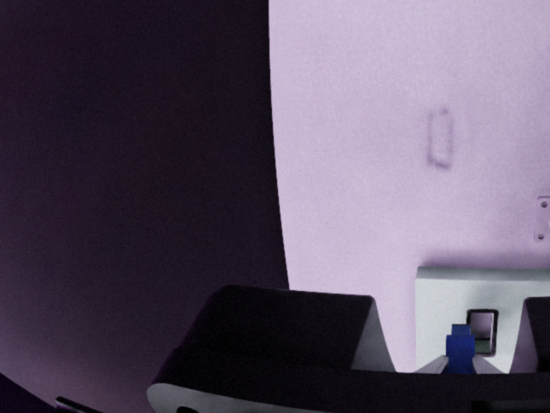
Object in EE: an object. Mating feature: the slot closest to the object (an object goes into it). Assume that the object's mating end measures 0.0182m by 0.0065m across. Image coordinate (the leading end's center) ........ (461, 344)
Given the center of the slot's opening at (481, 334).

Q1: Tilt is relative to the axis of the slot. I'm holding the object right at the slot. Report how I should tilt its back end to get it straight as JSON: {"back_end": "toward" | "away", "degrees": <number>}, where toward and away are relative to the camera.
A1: {"back_end": "away", "degrees": 3}
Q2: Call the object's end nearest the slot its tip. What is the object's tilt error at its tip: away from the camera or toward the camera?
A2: The tip is off by 3° away from the camera.
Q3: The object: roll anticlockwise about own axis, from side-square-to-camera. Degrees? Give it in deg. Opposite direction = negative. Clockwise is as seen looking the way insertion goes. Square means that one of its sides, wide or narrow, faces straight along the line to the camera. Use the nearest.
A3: 2
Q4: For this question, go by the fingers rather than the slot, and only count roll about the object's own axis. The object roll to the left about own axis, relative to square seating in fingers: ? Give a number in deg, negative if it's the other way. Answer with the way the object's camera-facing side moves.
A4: 1
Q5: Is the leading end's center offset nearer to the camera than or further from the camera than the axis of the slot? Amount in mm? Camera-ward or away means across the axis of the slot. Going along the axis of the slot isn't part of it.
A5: nearer, 2.7 mm
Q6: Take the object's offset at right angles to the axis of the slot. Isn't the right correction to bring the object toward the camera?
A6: No
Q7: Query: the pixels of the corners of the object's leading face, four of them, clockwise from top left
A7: (451, 323), (470, 323), (470, 364), (452, 364)
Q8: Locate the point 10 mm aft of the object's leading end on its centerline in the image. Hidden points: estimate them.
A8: (460, 361)
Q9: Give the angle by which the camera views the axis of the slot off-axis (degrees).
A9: 38 deg
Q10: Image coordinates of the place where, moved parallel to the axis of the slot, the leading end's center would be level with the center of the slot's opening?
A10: (461, 328)
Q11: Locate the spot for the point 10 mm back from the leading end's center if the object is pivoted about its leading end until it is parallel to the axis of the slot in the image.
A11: (461, 362)
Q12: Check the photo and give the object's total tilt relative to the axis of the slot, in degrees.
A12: 3 deg
